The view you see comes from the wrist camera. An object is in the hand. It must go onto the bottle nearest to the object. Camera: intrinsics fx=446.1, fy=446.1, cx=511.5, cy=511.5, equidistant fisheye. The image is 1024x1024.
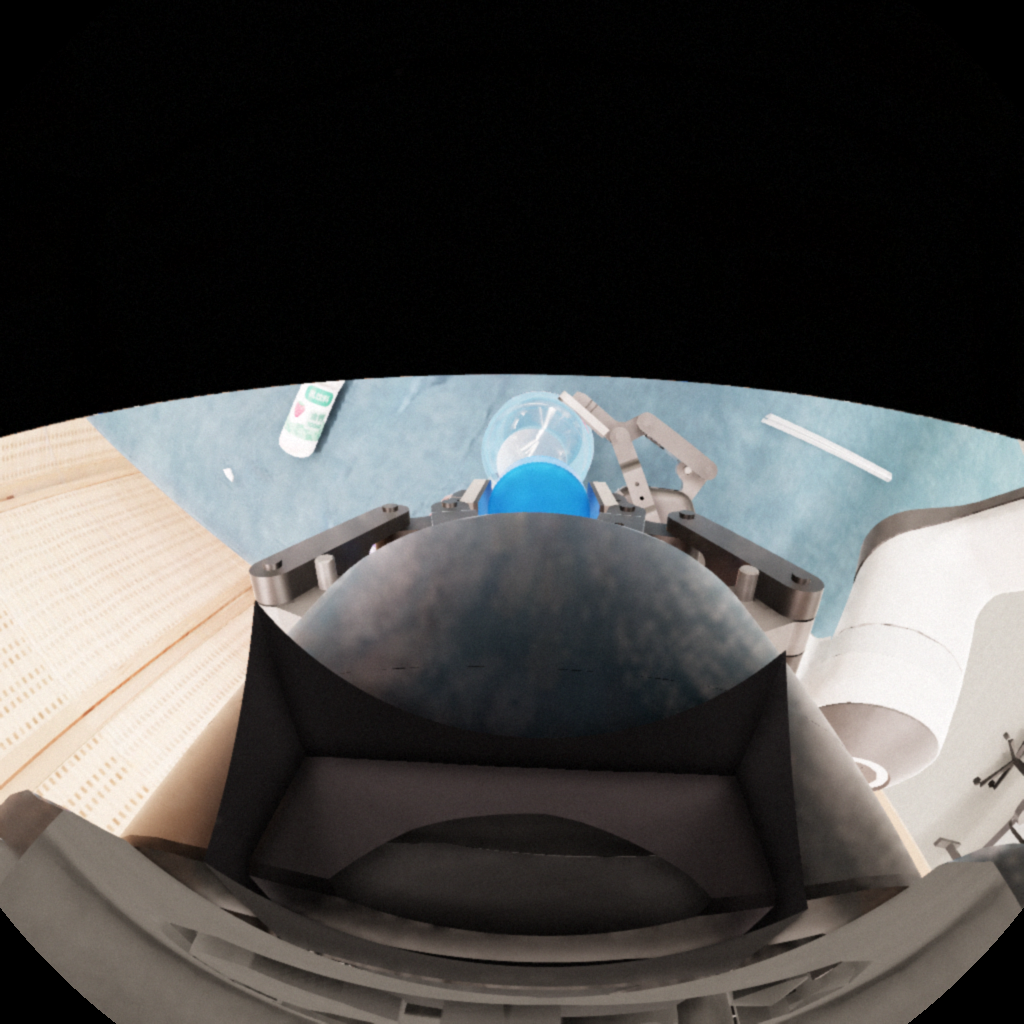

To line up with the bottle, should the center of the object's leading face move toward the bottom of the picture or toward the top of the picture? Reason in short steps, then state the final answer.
Leading end at (539, 502), bottle at (531, 463)
Gap along the axis ≈ 24.6 mm
Pushed straight on, it lands at (541, 490)
Its miss has a component of 26.5 px toward the bottom of the picture
Scale that way ≈ 2.06 px/mm
Offset = 26.5 / 2.06 = 12.9 mm
Answer: Up
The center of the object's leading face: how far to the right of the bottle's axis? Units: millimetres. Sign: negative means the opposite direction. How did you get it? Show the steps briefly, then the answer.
Leading end at (539, 502), bottle at (531, 463)
Gap along the axis ≈ 24.6 mm
Pushed straight on, it lands at (541, 490)
Its miss has a component of 9.8 px to the right
Scale that way ≈ 2.09 px/mm
Offset = 9.8 / 2.09 = 4.7 mm
Answer: 4.7
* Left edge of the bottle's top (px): (496, 463)
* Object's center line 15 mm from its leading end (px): (538, 511)
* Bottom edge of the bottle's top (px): (531, 498)
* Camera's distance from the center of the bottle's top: 21.2 cm
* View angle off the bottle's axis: 9 degrees
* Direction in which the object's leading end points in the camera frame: [0.07, -0.25, 0.97]
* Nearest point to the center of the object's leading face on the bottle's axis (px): (528, 472)
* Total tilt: 1 degree
